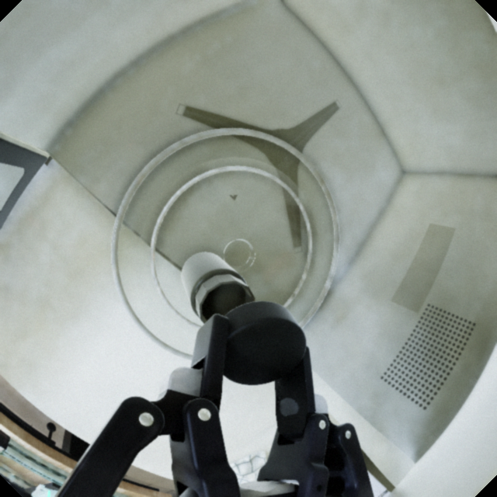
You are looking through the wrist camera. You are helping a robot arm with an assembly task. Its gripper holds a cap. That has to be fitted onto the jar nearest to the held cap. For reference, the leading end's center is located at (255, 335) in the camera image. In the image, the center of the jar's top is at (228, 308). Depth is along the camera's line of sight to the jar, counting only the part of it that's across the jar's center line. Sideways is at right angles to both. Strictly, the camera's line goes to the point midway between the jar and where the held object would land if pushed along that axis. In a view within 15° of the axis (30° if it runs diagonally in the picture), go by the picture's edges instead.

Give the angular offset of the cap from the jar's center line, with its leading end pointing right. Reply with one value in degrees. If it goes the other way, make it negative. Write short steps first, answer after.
Leading end at (255, 335)
10 mm back along its center line: (260, 347)
If it were straight, that would be at (263, 345)
The difference has a component of 4.3 px left
At about 2.09 px/mm, that's 4.3 / 2.09 = 2.1 mm
Its rear end leans asin(2.1 / 10) = 12° that way, so its leading end points right
So: +12

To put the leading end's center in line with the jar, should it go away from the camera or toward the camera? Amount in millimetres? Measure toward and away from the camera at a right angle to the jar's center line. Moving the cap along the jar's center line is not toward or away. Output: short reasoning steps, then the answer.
Leading end at (255, 335), jar at (228, 308)
Gap along the axis ≈ 33.0 mm
Pushed straight on, it lands at (234, 308)
Its miss has a component of 3.0 px away from the camera
Scale that way ≈ 1.35 px/mm
Offset = 3.0 / 1.35 = 2.2 mm
So: Toward, 2.2 mm

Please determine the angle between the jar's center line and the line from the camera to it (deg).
32°

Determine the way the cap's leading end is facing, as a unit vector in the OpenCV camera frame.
[-0.20, -0.30, 0.93]

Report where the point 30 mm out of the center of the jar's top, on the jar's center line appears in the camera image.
(246, 333)

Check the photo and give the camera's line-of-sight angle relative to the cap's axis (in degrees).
41°
